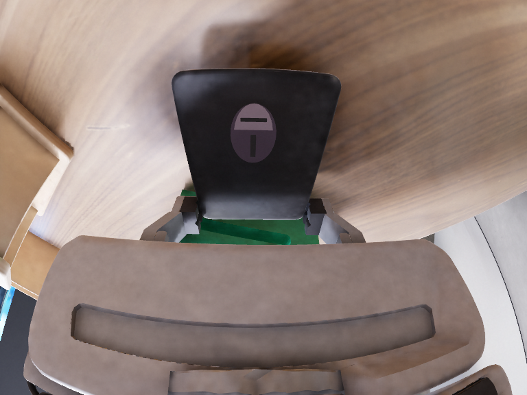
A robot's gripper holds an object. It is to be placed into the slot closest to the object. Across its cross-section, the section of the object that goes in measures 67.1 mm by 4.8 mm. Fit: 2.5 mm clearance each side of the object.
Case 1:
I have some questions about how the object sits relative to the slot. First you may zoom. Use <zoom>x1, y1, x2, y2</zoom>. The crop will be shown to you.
<zoom>140, 10, 430, 300</zoom>
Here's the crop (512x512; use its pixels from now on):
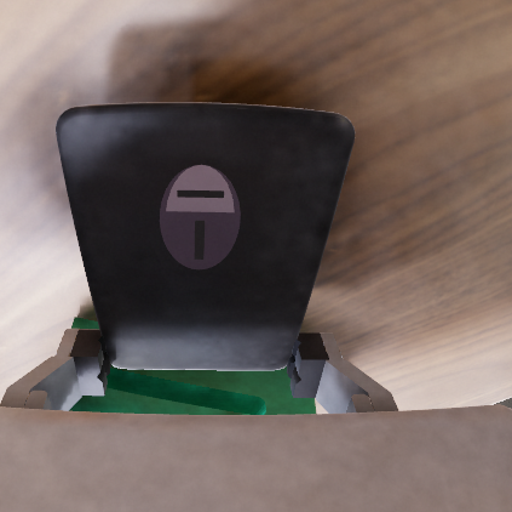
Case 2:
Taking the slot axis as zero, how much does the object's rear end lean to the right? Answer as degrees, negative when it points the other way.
-13
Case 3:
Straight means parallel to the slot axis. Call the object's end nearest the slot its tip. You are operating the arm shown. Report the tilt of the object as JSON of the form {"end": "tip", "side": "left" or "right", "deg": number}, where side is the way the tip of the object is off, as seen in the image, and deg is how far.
{"end": "tip", "side": "right", "deg": 13}
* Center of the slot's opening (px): (185, 393)
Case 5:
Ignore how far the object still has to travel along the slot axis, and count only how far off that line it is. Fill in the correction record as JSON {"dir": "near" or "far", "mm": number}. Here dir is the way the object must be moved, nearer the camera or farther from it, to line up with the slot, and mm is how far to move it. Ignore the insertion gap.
{"dir": "far", "mm": 1.5}
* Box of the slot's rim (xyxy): [98, 368, 265, 415]
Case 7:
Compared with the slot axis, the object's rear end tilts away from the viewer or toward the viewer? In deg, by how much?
Toward, 8°
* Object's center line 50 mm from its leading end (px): (201, 270)
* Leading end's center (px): (199, 367)
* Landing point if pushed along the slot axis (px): (185, 396)
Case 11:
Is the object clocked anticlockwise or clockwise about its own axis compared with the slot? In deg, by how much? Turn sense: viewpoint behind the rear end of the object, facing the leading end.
Anticlockwise, 3°
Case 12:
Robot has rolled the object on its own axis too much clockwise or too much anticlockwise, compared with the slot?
anticlockwise
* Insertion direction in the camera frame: [-0.30, 0.62, 0.72]
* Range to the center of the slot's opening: 17.9 cm
